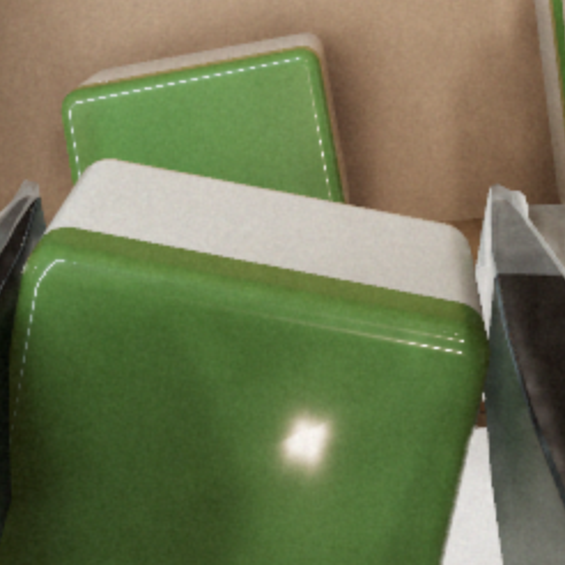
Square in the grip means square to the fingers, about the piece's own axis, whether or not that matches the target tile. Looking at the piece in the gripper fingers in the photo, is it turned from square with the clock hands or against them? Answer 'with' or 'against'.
with
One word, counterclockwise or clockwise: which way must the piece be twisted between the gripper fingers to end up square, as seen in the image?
counterclockwise
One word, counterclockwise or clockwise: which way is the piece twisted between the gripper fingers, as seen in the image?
clockwise
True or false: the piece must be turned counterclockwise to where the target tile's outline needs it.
True
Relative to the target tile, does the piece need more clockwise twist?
No.
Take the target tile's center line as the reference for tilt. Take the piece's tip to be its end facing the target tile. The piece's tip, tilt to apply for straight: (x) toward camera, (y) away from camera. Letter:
y
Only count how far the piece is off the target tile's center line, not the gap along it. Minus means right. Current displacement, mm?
-13.4 mm
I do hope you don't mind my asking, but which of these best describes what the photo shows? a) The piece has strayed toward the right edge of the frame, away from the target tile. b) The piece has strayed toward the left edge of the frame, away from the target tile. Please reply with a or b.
a
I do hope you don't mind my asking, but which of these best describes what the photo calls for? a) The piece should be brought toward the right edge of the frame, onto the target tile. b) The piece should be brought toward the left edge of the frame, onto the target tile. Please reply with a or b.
b
